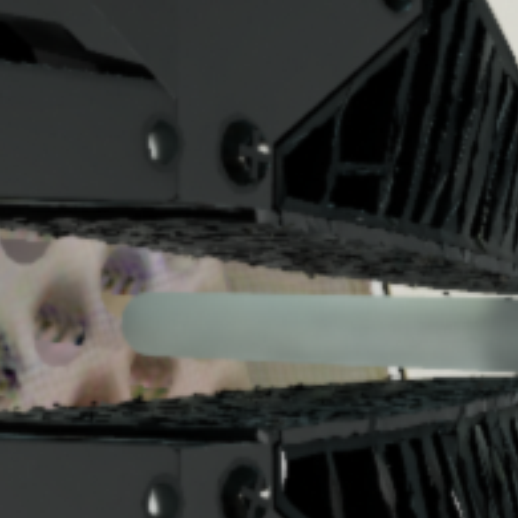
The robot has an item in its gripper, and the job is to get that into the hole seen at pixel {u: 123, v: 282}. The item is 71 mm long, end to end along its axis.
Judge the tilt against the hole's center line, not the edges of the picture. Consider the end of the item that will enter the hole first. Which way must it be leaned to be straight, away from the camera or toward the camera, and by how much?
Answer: Toward the camera, 18°
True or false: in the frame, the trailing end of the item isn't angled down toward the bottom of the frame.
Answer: True
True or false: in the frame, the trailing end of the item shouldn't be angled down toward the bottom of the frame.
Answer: False
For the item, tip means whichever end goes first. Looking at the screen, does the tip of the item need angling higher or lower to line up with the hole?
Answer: Higher
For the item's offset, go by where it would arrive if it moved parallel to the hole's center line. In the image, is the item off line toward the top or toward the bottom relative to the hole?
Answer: Toward the bottom
